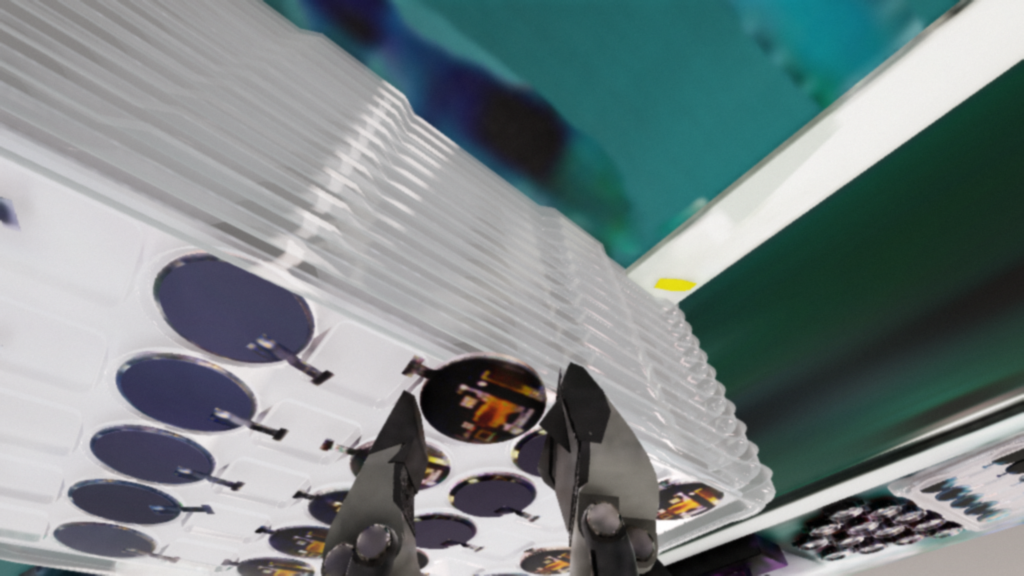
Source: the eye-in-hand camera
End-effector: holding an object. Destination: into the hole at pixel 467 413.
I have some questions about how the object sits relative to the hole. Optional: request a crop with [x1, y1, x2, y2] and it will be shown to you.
[370, 200, 630, 460]
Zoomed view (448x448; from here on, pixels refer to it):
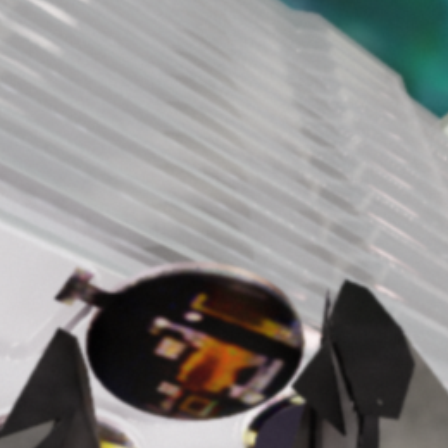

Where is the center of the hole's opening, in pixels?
[167, 367]

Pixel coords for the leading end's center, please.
[196, 340]

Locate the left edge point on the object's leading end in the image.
[86, 339]

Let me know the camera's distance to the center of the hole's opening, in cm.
17.8 cm

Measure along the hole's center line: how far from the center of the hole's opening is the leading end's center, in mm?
6.6 mm

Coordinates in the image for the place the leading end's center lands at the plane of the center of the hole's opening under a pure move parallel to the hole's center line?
[196, 315]

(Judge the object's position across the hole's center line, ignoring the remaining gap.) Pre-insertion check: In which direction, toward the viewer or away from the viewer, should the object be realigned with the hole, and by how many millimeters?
Away from the viewer, 19.0 mm

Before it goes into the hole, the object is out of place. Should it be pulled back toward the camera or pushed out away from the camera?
Pushed out

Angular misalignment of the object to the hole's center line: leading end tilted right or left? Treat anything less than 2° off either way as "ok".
ok

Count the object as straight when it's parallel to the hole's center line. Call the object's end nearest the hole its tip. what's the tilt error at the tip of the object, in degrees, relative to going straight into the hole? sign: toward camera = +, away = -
-5°

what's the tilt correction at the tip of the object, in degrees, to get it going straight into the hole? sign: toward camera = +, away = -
+5°
